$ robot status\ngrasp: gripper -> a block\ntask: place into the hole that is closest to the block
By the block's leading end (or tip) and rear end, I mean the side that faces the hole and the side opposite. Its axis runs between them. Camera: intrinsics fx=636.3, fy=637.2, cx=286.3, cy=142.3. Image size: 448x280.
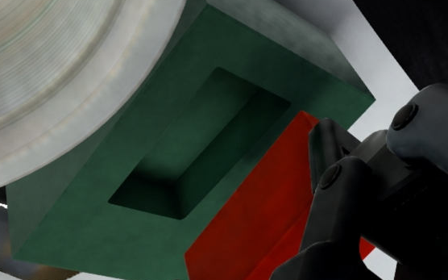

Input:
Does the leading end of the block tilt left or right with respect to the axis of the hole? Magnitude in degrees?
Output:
right, 1°
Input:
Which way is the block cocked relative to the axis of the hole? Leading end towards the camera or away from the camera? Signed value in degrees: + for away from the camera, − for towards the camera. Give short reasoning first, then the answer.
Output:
If it were straight, the block would be seen about 52° from end-on
It's seen about 44° from end-on
Its rear end leans 52 - 44 = 8° towards the camera, so its leading end points away from the camera
Final answer: +8
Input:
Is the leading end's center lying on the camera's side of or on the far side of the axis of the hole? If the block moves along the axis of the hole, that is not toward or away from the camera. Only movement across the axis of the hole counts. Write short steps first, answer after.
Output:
Leading end at (275,200), hole at (199,152)
Gap along the axis ≈ 31.4 mm
Pushed straight in, it lands at (243,131)
Its miss has a component of 2.2 px towards the camera
Scale that way ≈ 2.13 px/mm
Offset = 2.2 / 2.13 = 1.0 mm
Final answer: camera's side
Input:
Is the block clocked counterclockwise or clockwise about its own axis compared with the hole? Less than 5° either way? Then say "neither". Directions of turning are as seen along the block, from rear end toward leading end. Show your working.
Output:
Across its leading end, its midline runs from (220,265) to (336,128)
Matched to the hole, that would run from (220,265) to (336,128)
So it's rolled about 0°
Final answer: neither
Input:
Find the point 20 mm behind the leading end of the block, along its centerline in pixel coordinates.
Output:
(296,247)
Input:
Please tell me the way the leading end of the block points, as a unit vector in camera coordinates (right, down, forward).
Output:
[-0.30, -0.57, 0.77]
